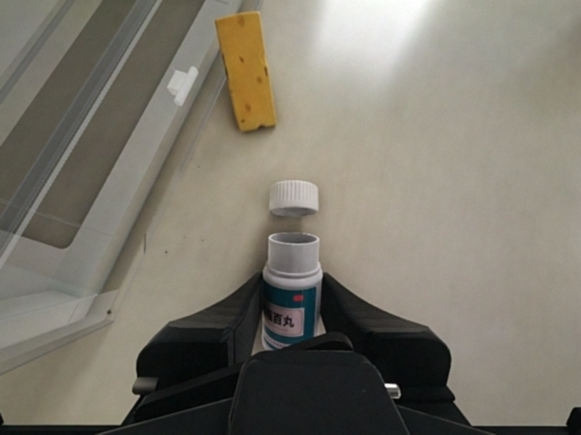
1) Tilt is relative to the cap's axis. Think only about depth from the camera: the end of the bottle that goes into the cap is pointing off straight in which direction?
Toward the camera
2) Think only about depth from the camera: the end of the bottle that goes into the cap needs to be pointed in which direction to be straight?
Away from the camera
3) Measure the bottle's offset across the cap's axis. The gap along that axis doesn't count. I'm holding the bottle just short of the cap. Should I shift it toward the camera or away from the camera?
I should shift it away from the camera.
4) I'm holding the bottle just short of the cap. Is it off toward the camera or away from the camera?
It's off toward the camera.
